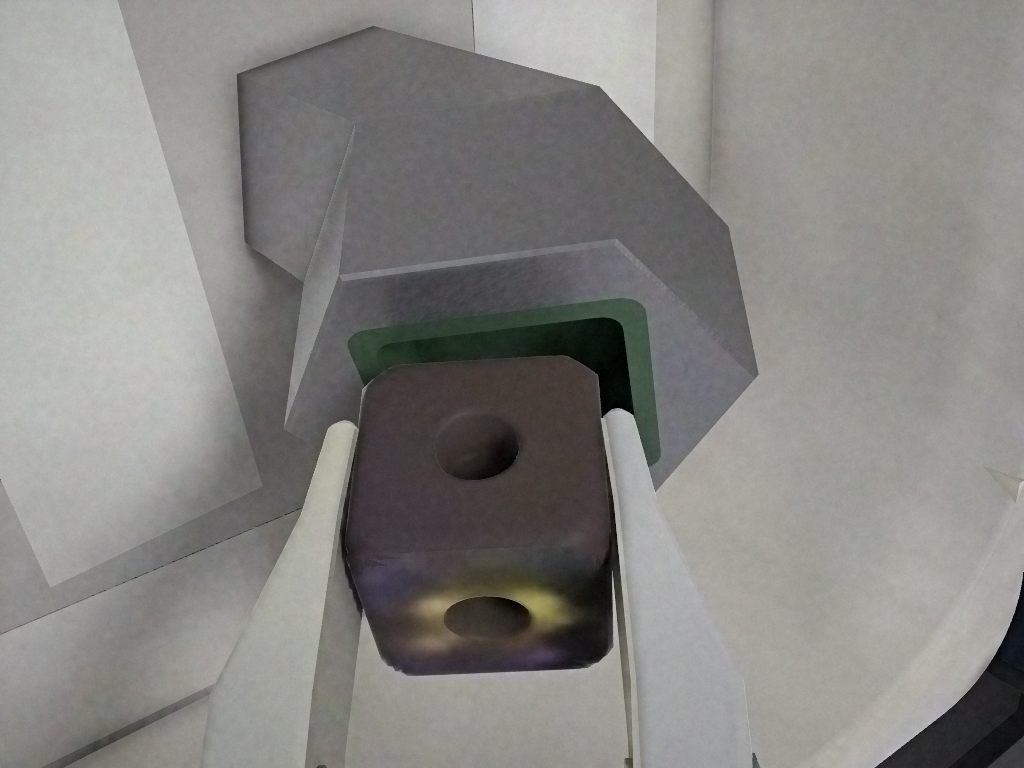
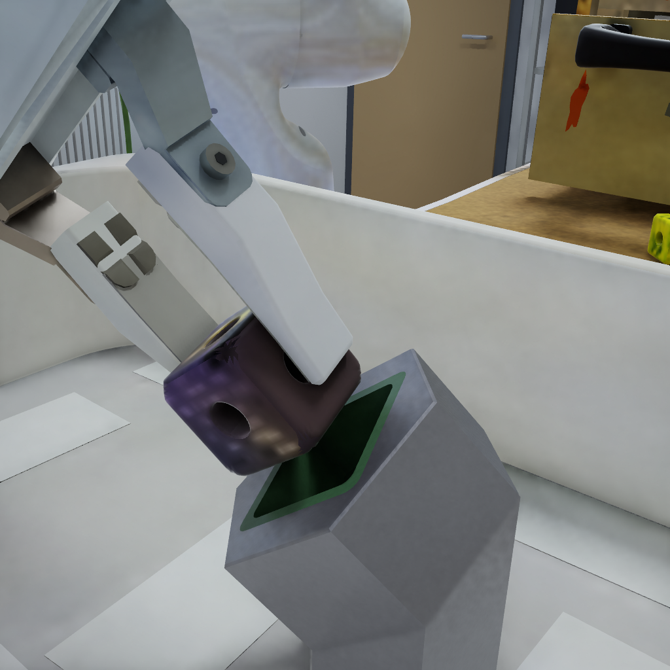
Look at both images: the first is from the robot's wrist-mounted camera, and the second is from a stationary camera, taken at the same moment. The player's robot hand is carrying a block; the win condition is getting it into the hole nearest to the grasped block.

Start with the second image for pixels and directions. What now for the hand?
Swing the block's rear end 3 degrees left and 3 degrees toward the camera, pivoting on its leading end. Roll it 5 degrees counterclockwise, as seen from its rear end. Move the block 5 mm toward the camera. Then guide it straight in.

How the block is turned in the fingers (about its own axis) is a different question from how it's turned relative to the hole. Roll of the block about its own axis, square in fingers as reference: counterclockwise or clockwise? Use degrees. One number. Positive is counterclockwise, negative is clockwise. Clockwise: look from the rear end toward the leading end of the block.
1
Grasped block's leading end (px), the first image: [489, 426]
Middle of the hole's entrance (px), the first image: [515, 405]
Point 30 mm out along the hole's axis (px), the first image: [519, 569]
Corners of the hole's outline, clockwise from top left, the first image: [371, 345], [621, 314], [639, 457], [427, 480]
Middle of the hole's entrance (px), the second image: [323, 449]
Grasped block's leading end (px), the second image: [304, 427]
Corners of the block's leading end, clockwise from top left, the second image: [295, 406], [371, 372], [314, 454], [236, 483]
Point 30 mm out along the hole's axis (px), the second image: [247, 370]
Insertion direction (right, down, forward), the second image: [0.65, 0.72, 0.26]
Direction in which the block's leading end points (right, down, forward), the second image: [0.62, 0.76, 0.21]
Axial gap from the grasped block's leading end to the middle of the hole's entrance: 7 mm
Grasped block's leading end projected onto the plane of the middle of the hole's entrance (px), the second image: [319, 444]
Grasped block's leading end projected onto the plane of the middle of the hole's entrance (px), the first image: [489, 393]

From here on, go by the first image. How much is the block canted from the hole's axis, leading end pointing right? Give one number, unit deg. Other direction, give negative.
1

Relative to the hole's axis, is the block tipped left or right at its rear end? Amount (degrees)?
Left, 1 degree

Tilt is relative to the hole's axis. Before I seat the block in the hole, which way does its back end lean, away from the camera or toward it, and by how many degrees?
Toward the camera, by 4 degrees.
